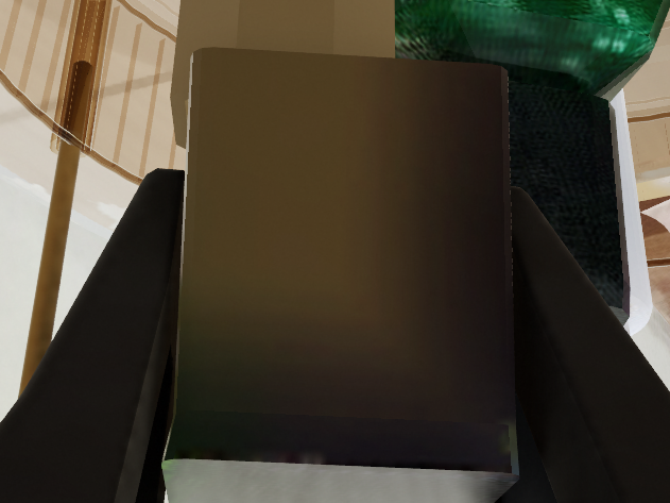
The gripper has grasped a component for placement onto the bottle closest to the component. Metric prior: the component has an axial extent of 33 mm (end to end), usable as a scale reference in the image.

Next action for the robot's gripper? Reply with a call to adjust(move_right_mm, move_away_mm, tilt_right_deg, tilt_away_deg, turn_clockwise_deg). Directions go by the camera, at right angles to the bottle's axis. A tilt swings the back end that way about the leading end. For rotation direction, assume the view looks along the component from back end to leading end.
adjust(-5.4, 3.0, 0, -3, 0)
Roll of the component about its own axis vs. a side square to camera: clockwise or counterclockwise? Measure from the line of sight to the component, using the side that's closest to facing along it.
Clockwise
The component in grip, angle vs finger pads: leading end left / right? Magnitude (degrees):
0°
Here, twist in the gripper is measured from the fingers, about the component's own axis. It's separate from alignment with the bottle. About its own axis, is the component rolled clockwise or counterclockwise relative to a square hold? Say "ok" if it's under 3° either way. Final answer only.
ok
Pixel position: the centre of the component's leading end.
(336, 139)
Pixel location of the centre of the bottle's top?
(282, 125)
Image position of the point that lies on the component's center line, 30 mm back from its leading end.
(330, 457)
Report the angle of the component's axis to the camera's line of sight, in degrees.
63°
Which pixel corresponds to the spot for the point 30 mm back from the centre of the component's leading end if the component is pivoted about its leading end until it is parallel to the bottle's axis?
(330, 452)
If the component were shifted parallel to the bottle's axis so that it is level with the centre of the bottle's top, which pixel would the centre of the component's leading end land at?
(337, 112)
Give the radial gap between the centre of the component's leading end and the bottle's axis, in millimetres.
6 mm
